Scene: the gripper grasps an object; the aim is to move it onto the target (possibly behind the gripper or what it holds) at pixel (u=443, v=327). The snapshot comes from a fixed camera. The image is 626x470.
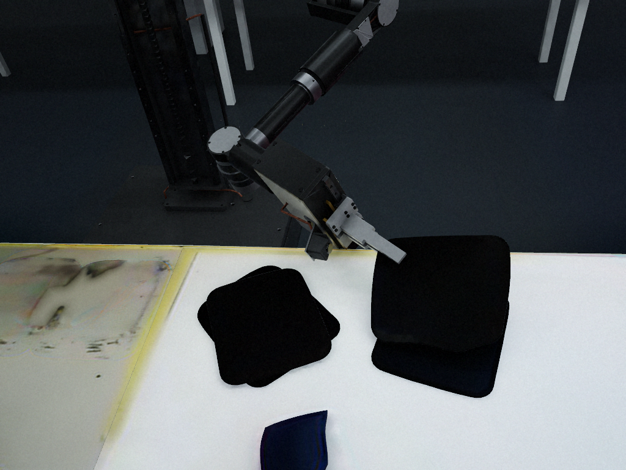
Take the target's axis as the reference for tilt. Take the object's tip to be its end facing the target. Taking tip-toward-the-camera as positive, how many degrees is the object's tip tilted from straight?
-24 degrees
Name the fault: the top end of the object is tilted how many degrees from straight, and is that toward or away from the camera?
24 degrees toward the camera
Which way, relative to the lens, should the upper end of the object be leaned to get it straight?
Away from the lens
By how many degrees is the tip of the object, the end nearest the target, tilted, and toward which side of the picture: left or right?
10° to the right
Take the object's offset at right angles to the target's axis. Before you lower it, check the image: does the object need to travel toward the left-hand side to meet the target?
No
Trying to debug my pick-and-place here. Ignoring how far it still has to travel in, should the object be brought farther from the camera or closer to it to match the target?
Closer
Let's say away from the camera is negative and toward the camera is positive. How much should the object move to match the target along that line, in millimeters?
+18.0 mm
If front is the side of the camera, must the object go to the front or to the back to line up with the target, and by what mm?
To the front, 18.0 mm.
